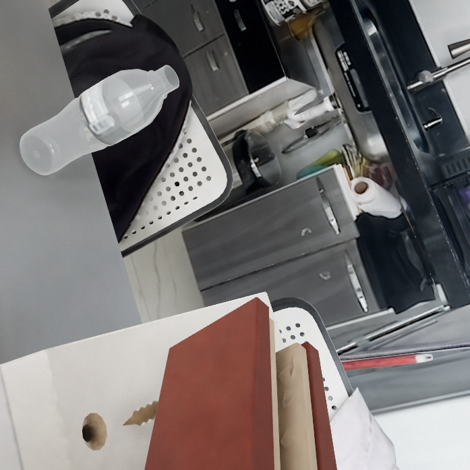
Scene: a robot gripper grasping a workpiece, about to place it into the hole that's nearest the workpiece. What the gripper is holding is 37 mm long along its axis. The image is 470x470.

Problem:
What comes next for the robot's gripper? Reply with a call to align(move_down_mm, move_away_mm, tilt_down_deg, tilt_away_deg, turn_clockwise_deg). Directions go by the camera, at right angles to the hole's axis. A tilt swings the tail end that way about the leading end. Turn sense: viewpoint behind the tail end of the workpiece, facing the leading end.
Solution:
align(-0.1, -2.6, 10, -2, 0)
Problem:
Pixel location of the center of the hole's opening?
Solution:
(94, 431)
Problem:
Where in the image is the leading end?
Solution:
(122, 425)
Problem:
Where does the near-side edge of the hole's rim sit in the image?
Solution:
(84, 433)
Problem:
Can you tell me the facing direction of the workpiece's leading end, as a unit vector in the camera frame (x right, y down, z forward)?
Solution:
[-0.76, 0.51, 0.40]
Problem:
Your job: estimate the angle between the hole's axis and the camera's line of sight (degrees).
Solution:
47
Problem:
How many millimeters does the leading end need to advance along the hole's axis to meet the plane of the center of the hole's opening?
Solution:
6 mm
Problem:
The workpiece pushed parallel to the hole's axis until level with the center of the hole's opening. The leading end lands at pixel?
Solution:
(102, 429)
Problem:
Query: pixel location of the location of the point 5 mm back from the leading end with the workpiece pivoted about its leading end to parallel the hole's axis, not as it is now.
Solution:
(140, 421)
